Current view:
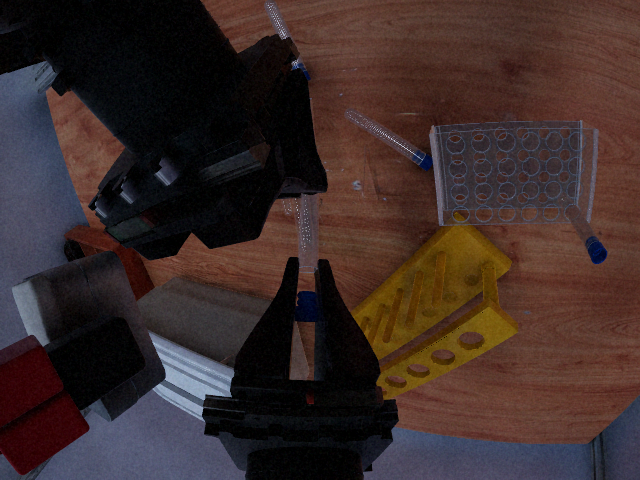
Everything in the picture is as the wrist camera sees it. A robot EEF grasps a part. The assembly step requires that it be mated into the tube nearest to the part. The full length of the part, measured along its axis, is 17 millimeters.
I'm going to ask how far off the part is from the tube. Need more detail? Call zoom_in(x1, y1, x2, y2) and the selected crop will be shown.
zoom_in(260, 230, 360, 330)
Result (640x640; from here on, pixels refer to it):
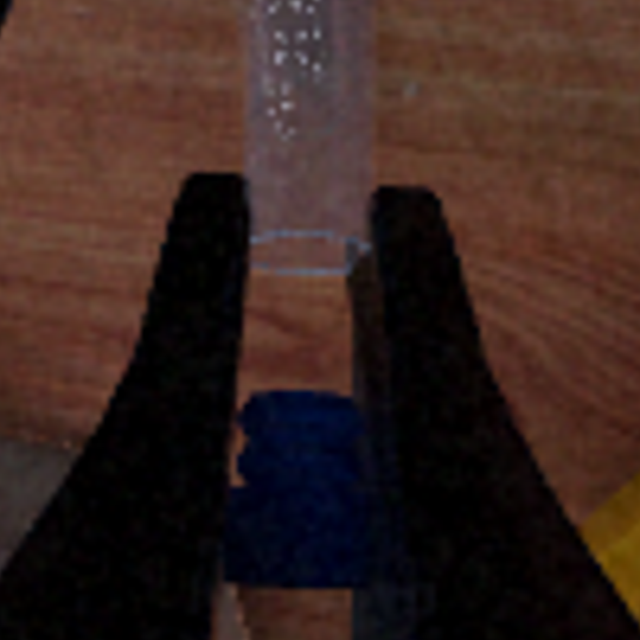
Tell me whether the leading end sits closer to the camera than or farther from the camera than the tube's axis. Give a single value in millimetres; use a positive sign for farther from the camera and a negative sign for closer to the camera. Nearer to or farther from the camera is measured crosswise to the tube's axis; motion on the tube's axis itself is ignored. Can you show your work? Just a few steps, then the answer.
Leading end at (301, 397), tube at (306, 255)
Gap along the axis ≈ 12.7 mm
Pushed straight in, it lands at (304, 260)
Its miss has a component of 5.4 px farther from the camera
Scale that way ≈ 3.31 px/mm
Offset = 5.4 / 3.31 = 1.6 mm
Answer: +1.6
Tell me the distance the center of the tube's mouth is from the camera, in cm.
17.7 cm
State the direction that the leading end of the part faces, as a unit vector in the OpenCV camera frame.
[0.02, -0.96, 0.29]
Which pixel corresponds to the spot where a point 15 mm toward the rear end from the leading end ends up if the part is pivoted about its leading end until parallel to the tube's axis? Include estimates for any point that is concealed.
(297, 564)
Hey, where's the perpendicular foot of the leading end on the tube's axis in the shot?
(302, 393)
